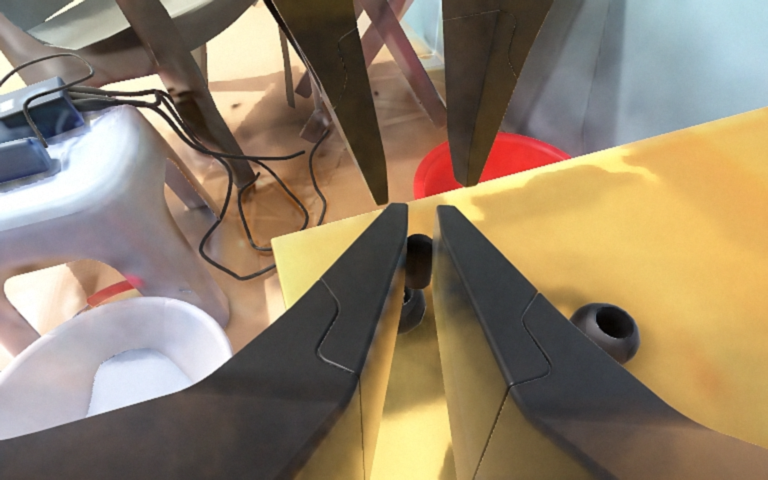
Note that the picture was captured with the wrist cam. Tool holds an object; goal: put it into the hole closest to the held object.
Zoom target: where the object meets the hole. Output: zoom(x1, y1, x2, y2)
zoom(330, 200, 470, 340)
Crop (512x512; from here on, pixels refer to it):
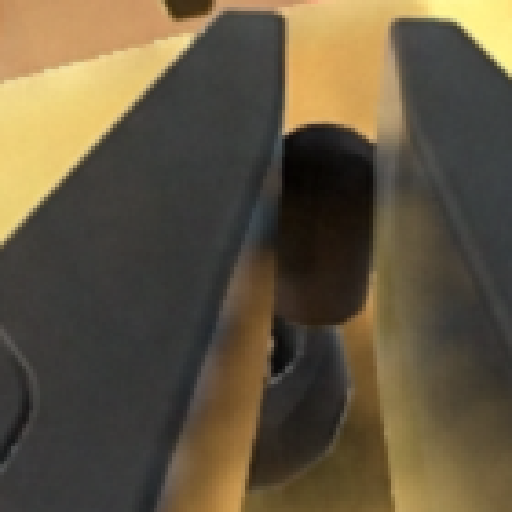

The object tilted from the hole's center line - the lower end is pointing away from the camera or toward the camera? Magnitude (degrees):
11° toward

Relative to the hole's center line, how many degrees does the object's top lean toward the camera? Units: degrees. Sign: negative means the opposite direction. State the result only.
-11

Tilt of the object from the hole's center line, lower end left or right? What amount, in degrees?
0°

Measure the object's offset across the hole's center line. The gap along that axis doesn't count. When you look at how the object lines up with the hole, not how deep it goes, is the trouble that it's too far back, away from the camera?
No

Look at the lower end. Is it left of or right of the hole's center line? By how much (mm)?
5.2 mm right

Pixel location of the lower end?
x=314, y=291

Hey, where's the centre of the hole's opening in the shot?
x=241, y=333

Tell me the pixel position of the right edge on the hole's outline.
x=301, y=337

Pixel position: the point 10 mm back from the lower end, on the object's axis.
x=324, y=186

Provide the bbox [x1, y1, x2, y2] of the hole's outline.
[182, 283, 299, 386]

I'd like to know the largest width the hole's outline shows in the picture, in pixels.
117

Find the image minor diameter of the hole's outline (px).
102

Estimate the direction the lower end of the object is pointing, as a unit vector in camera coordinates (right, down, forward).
[-0.01, 0.76, 0.65]

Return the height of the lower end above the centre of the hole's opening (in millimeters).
9.5

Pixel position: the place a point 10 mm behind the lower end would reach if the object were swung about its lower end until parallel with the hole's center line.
x=322, y=207

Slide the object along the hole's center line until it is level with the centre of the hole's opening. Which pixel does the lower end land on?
x=308, y=360
